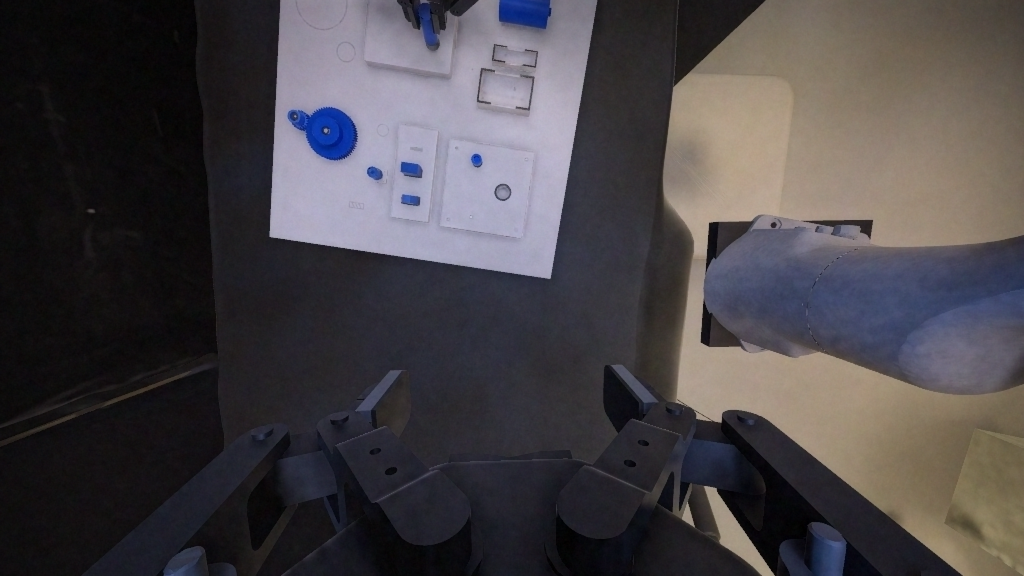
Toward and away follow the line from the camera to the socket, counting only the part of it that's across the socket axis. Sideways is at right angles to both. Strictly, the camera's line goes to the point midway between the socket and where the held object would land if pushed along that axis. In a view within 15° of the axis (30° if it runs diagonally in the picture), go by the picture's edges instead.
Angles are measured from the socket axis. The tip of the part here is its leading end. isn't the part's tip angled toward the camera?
no
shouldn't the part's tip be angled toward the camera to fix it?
yes
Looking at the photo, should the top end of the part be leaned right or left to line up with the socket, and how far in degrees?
Left, 6°
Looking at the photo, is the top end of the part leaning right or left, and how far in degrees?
Right, 6°
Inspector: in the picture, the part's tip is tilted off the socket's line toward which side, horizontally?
Left
